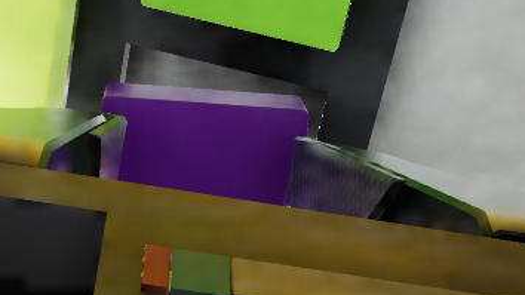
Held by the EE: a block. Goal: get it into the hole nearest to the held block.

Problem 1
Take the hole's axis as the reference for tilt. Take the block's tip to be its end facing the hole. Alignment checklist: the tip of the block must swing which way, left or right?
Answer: right
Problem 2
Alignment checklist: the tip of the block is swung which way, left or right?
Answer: left
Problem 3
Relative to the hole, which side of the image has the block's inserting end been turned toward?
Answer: Left
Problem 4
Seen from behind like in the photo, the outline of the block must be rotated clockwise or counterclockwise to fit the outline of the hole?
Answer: clockwise
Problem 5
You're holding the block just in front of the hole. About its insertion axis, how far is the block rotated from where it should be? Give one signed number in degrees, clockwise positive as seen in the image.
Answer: -7°
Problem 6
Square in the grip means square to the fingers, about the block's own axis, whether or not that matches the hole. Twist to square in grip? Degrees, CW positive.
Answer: +5°
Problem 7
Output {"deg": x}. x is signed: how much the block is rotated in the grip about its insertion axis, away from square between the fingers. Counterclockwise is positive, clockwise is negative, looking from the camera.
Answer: {"deg": 5}
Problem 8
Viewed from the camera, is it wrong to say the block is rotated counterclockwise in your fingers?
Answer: No
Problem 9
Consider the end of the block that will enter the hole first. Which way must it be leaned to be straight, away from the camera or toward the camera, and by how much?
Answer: Toward the camera, 18°
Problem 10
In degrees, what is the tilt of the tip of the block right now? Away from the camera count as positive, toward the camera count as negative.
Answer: +18°
